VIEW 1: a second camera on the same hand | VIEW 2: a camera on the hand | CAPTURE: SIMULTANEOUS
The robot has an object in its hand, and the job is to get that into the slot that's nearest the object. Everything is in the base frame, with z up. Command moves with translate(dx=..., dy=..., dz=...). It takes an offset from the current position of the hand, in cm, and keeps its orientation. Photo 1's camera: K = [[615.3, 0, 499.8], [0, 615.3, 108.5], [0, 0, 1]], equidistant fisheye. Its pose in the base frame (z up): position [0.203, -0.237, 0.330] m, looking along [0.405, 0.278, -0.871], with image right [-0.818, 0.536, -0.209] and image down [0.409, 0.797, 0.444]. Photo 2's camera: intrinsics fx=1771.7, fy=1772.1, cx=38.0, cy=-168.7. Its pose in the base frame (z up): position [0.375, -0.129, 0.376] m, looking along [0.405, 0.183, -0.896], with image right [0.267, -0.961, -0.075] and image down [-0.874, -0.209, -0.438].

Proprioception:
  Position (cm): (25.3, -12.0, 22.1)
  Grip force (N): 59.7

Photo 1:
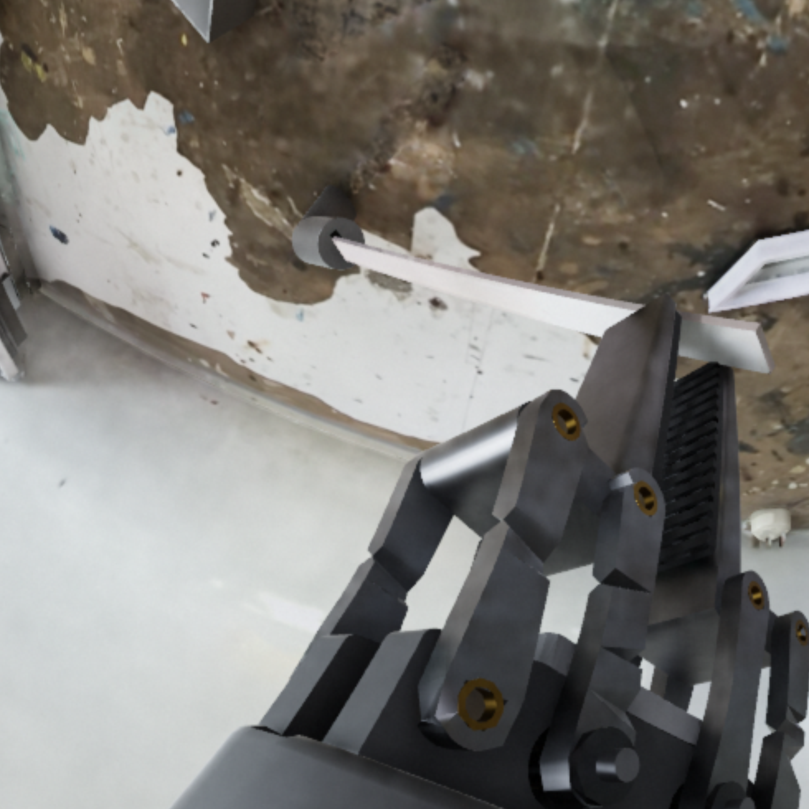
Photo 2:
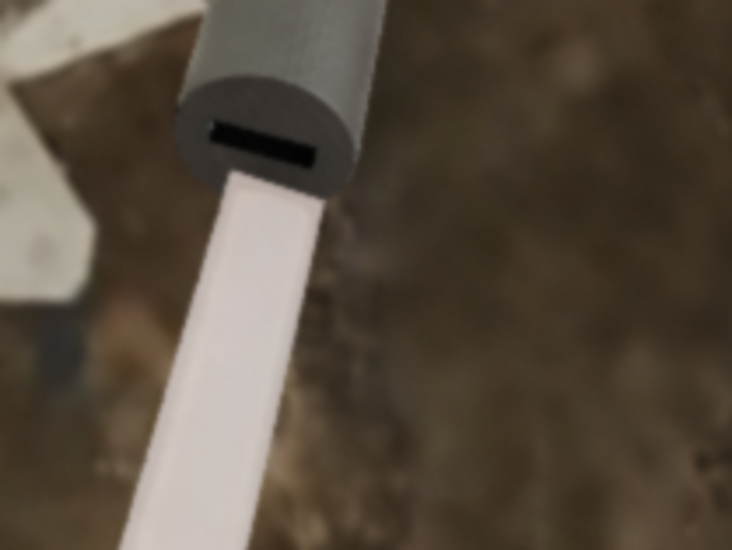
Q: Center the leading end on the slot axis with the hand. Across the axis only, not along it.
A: translate(dx=-0.4, dy=0.4, dz=-0.6)
